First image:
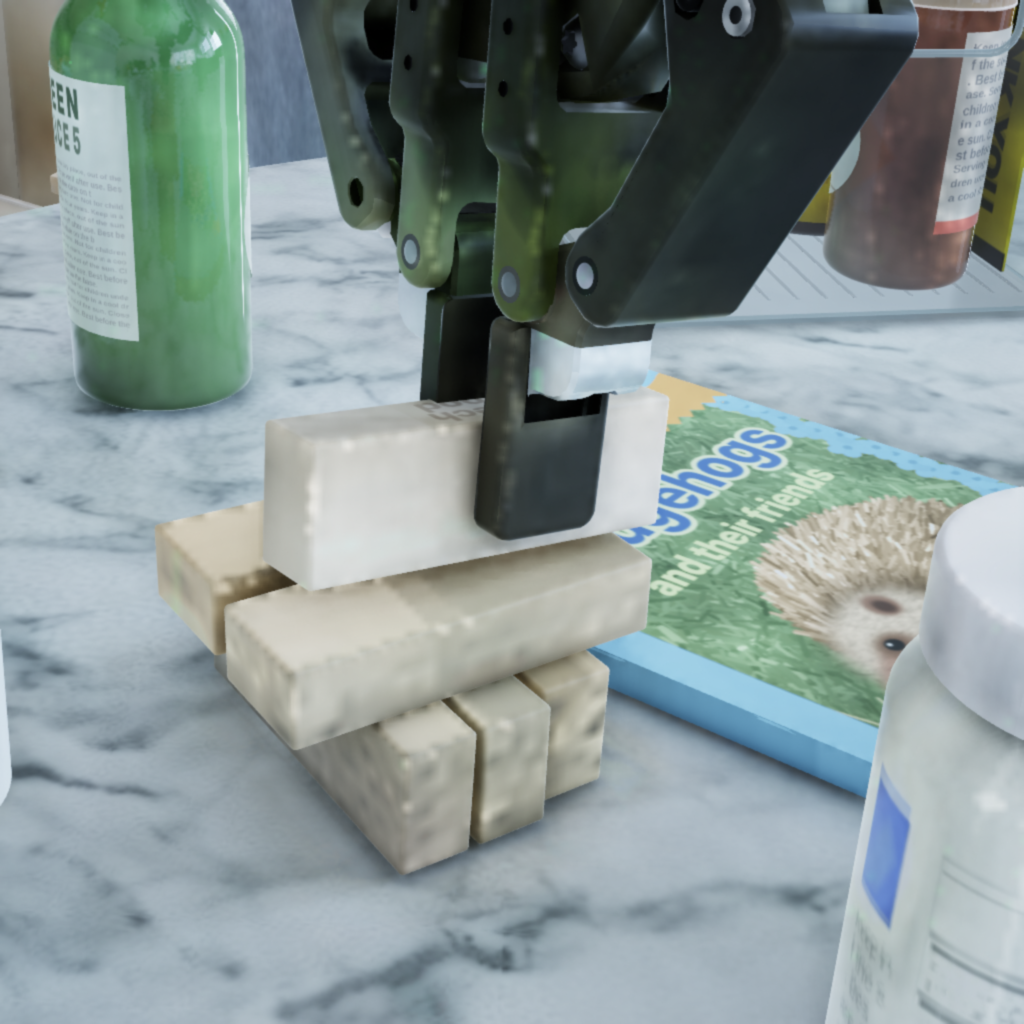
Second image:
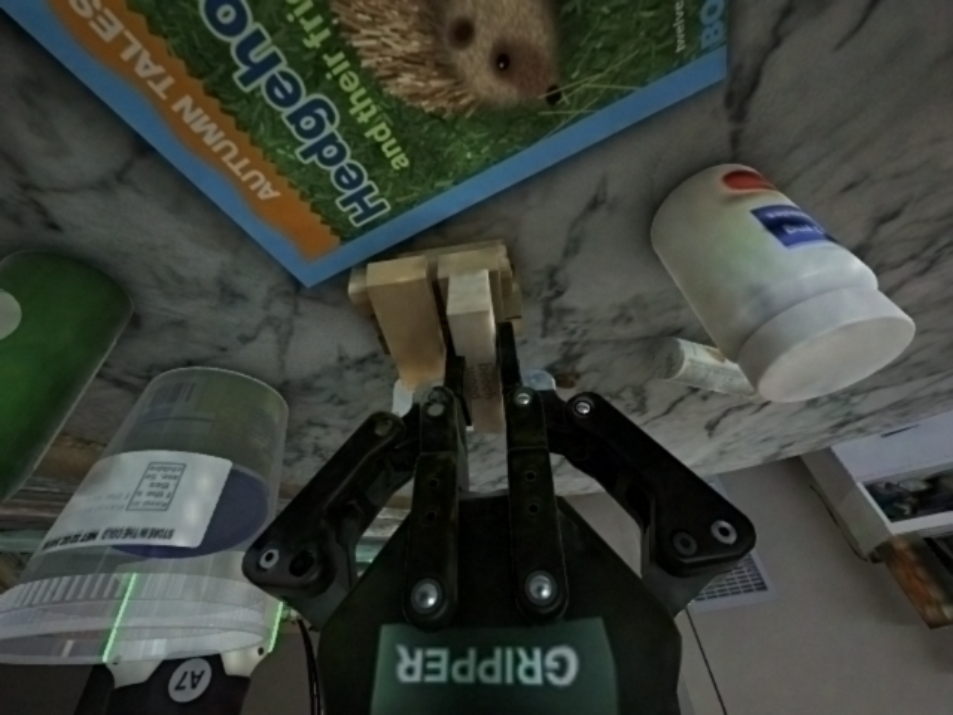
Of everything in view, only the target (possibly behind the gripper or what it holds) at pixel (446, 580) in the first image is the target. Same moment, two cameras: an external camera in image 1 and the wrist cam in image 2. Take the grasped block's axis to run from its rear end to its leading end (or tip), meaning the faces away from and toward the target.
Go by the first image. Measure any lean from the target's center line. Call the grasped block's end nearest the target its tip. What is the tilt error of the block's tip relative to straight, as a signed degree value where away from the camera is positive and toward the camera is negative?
-8°

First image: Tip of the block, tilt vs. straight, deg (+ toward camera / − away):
8°

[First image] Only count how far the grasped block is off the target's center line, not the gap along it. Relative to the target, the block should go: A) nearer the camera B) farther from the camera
A

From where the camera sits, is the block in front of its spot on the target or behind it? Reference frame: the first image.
behind

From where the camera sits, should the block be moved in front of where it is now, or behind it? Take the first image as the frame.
in front

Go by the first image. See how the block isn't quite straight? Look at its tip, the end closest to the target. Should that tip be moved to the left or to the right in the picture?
Right

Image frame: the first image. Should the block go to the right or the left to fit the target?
It should go to the left.
